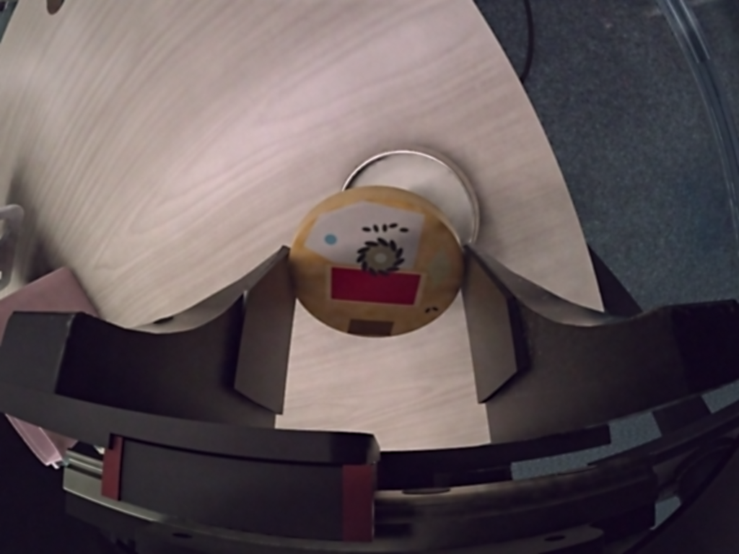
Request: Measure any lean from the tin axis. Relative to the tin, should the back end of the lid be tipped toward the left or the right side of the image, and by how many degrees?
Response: Toward the left side, 13 degrees

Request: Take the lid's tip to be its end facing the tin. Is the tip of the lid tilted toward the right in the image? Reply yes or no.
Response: no

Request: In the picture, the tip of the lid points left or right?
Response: left

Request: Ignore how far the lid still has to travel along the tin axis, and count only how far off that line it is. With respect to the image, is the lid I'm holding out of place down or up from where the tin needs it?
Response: down

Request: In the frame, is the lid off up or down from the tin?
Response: down

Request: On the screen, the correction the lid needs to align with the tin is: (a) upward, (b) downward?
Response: (a) upward

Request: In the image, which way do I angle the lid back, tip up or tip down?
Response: Tip down

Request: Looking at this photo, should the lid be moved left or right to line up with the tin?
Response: It should be moved right.

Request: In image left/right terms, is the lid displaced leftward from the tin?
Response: Yes
